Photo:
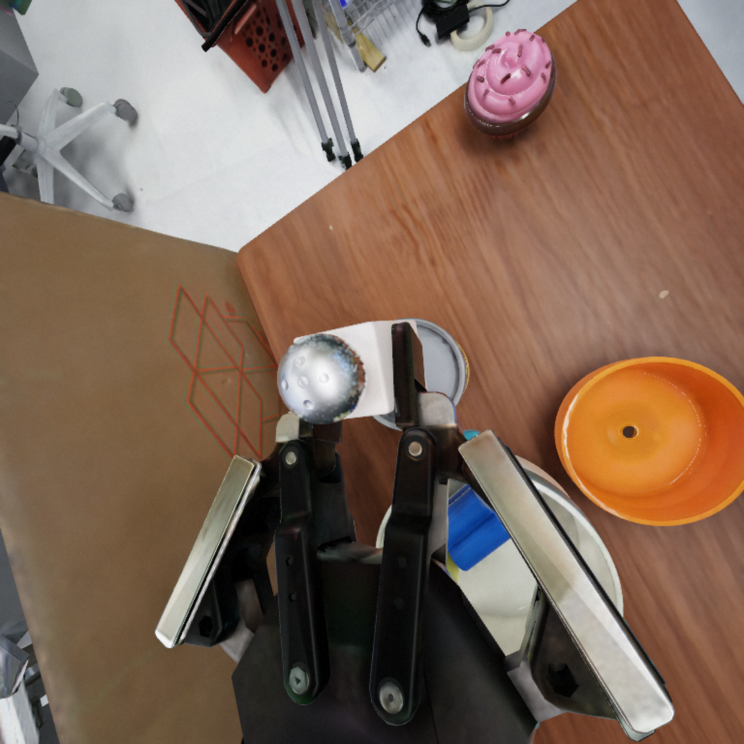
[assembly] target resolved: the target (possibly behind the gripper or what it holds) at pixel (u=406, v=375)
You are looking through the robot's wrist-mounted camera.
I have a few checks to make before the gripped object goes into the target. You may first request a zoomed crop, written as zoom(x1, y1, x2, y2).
zoom(220, 220, 540, 540)
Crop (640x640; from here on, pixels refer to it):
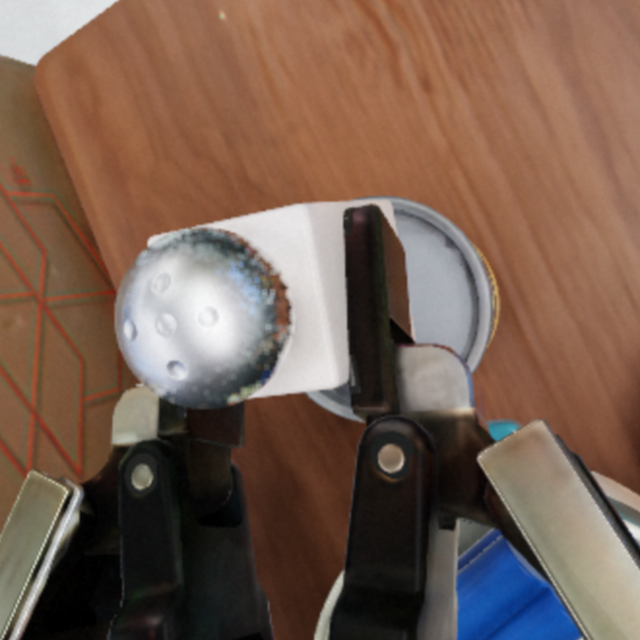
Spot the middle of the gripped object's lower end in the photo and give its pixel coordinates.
[334, 286]
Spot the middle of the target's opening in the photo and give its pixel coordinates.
[373, 310]
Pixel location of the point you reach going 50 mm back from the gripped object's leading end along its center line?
[252, 306]
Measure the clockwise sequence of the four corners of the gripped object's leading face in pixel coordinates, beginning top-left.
[254, 228], [392, 199], [418, 348], [280, 367]
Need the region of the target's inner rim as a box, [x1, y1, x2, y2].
[278, 207, 478, 410]
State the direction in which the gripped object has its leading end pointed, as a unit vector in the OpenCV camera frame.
[0.32, -0.09, 0.94]
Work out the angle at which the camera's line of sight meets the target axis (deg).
14°
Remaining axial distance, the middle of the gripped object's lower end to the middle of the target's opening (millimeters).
Can't tell exactly when looking along the axis: about 22 to 42 mm. A look from the side would help.
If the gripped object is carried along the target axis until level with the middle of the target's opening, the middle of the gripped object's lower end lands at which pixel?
[368, 285]
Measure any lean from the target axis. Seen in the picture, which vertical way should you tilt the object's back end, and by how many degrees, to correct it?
Up, 3°
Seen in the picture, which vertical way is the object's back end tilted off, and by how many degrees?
Down, 3°
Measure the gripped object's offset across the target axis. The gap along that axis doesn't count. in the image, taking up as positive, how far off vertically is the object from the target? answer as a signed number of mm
+7.1 mm
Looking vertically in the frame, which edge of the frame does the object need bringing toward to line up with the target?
The bottom edge
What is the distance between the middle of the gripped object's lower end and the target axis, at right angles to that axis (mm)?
7.2 mm
